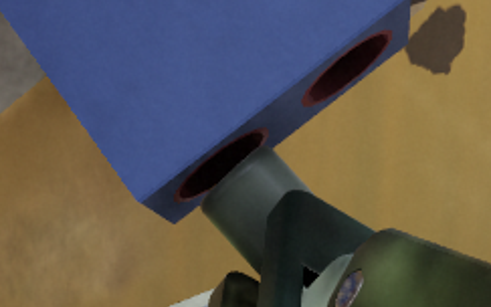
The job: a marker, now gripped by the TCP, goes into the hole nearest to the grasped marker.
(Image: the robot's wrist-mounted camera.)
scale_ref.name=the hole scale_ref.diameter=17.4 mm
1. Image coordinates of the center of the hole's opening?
x=222, y=165
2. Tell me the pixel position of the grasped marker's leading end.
x=230, y=172
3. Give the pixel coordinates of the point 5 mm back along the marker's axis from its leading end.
x=250, y=194
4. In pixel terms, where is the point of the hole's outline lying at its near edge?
x=214, y=155
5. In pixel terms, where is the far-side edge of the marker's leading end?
x=230, y=174
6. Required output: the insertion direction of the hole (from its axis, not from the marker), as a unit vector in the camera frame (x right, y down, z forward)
[-0.60, -0.74, 0.30]
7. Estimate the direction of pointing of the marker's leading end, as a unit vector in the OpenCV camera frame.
[-0.68, -0.73, 0.09]
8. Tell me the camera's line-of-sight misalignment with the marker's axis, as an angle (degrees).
88.6
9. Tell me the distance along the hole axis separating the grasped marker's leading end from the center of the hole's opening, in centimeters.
0.18
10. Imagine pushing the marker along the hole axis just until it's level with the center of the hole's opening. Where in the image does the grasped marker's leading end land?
x=223, y=164
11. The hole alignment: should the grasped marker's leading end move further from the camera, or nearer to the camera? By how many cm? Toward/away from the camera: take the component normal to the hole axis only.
0.00 cm
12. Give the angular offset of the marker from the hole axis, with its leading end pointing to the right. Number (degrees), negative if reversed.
-5.3
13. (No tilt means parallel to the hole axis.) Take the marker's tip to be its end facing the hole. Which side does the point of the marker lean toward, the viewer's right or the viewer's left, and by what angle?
The viewer's left, 5.3°
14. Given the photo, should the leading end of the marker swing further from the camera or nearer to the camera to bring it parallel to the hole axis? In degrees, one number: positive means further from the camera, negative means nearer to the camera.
11.8
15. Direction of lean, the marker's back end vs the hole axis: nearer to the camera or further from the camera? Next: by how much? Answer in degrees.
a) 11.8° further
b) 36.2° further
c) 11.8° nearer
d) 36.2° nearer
a
